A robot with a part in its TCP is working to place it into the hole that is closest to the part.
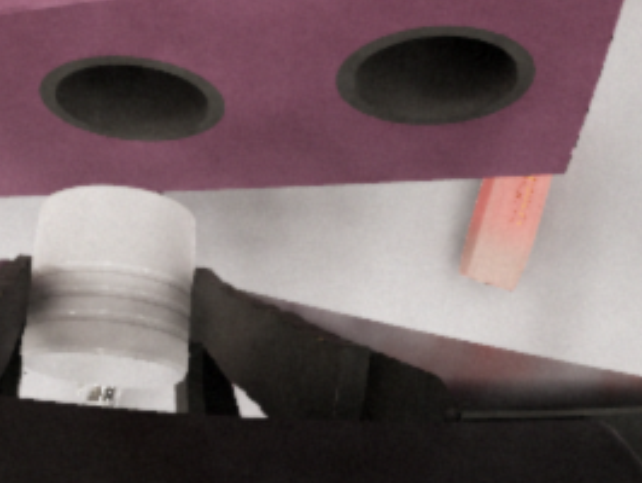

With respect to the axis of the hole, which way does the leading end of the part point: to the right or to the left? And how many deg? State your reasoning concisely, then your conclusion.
Leading end at (117, 218)
20 mm back along its center line: (105, 339)
If it were straight, that would be at (103, 341)
The difference has a component of 1.8 px to the right
At about 6.55 px/mm, that's 1.8 / 6.55 = 0.3 mm
Its back end leans asin(0.3 / 20) = 1° that way, so its leading end points to the left
Final answer: 1 degree left
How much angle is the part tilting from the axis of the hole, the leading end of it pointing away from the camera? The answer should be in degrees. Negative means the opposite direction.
5
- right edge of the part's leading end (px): (194, 226)
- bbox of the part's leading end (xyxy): [40, 184, 195, 246]
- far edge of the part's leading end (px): (114, 246)
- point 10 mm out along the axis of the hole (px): (125, 157)
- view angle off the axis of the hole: 64 degrees
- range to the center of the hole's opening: 13.1 cm
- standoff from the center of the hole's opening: 20.5 mm
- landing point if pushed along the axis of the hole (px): (130, 104)
